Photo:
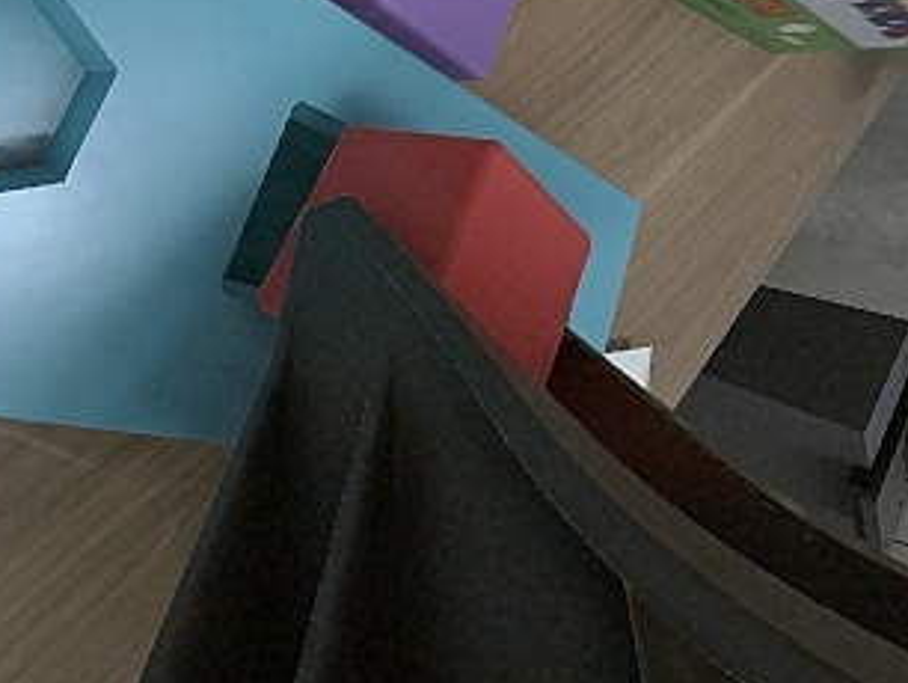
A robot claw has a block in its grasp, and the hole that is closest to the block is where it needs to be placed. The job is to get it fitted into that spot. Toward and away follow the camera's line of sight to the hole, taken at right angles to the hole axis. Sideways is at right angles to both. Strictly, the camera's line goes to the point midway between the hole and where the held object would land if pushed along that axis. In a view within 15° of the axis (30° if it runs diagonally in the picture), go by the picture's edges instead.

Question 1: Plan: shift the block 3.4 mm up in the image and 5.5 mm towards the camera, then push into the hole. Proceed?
Not yet. Tilt the block's tail end 6 degrees towards the camera, pivoting on its leading end. Turn it 9 degrees counterclockwise, as seen from its tail end. Then make that move, and slide it straight in.

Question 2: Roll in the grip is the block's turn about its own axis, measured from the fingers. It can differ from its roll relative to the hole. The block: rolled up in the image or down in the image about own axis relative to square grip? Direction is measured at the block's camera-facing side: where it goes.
Up
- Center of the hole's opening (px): (336, 222)
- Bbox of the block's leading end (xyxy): [249, 120, 446, 365]
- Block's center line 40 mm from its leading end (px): (511, 295)
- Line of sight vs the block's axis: 44 degrees
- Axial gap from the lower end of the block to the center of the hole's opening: 4.5 mm
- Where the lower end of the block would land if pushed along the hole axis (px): (350, 243)
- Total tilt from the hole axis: 6 degrees
